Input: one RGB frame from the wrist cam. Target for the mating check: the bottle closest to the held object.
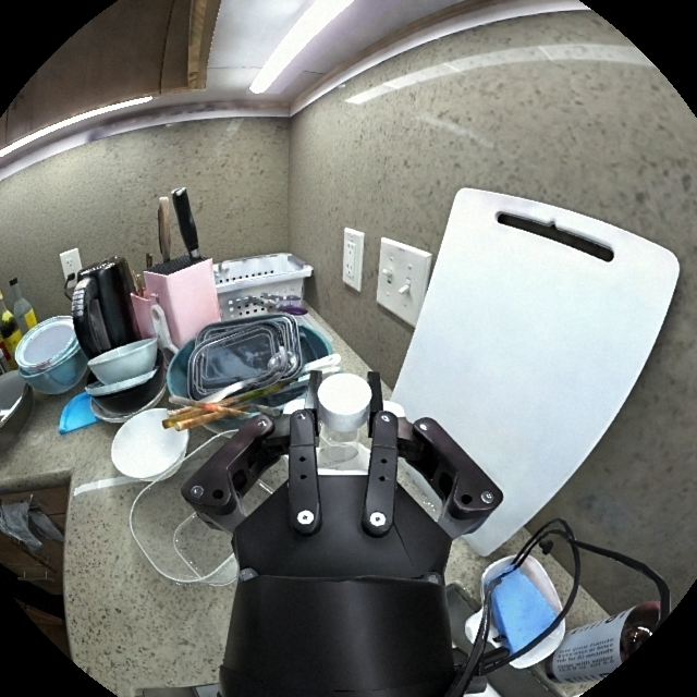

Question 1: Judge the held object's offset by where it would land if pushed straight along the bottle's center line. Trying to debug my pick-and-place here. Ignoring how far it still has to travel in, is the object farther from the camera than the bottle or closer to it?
Farther
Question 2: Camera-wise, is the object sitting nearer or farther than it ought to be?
farther
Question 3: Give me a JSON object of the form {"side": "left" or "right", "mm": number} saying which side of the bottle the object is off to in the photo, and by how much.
{"side": "right", "mm": 1.9}
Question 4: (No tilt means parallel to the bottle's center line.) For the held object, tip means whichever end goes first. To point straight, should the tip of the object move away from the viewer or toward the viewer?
toward
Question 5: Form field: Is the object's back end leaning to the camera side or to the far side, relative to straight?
The back end leans 10.1° to the camera side.
